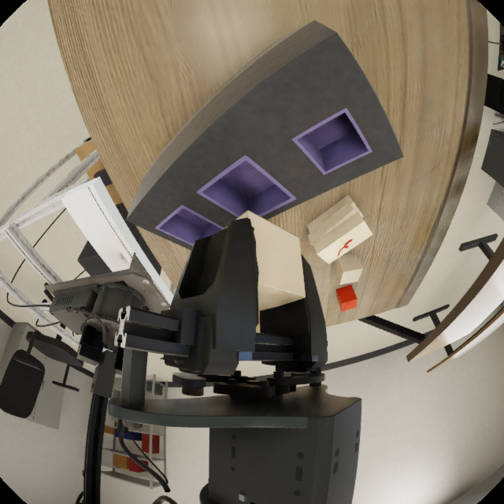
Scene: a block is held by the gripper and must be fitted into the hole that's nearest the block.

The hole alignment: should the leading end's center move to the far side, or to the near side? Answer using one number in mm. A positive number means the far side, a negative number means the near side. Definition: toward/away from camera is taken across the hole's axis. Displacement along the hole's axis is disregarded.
0.4
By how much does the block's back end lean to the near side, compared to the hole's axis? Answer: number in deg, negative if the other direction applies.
1.7
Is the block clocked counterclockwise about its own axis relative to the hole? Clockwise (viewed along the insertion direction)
Yes
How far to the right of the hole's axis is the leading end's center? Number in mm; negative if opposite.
4.6
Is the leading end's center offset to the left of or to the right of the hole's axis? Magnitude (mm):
Right, 4.6 mm
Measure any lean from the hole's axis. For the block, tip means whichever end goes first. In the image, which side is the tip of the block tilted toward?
Left
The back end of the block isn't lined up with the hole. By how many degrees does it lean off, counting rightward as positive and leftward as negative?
+2.8°
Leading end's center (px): (253, 237)
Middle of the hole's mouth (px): (246, 194)
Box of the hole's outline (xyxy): [201, 159, 291, 220]
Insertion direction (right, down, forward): [0.04, -0.89, 0.46]
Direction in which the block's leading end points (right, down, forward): [-0.01, -0.87, 0.49]
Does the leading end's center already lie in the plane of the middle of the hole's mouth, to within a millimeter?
No
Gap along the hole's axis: 25.9 mm
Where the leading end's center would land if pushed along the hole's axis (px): (255, 194)
